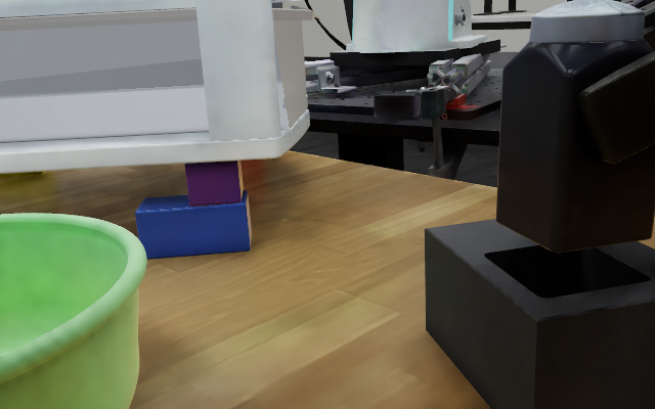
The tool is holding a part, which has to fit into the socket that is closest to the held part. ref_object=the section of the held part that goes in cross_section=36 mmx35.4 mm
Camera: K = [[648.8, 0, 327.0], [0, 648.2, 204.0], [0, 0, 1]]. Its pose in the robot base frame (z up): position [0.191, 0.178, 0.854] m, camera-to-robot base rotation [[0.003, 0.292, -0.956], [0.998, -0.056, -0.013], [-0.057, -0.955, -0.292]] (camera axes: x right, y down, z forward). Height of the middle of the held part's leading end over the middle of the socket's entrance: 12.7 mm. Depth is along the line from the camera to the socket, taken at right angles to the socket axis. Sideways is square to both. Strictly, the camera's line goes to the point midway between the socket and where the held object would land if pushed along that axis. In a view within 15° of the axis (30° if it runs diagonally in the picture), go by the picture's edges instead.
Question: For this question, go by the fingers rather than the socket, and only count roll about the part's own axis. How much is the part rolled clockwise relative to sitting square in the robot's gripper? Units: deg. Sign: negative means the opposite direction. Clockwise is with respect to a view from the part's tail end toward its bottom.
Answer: -12.5

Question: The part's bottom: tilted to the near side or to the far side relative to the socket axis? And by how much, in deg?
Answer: near side, 1.5°

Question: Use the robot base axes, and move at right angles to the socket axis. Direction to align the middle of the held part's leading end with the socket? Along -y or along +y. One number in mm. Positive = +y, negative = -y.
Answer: -1.6

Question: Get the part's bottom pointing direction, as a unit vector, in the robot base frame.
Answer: [0.02, -0.02, -1.00]

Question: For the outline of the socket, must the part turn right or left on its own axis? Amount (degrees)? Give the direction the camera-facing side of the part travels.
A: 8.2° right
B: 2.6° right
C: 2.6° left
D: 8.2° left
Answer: C

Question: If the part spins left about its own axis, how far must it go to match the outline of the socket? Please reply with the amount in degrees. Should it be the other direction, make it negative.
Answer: 2.6

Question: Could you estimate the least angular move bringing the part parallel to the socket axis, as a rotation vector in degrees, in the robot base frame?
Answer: [1, 1, 0]

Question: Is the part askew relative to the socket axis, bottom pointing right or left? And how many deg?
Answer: left, 0.5°
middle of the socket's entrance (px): [562, 266]
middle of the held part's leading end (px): [569, 229]
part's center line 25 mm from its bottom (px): [574, 153]
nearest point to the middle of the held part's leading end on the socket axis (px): [564, 229]
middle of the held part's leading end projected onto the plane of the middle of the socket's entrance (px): [567, 266]
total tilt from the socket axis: 1.6°
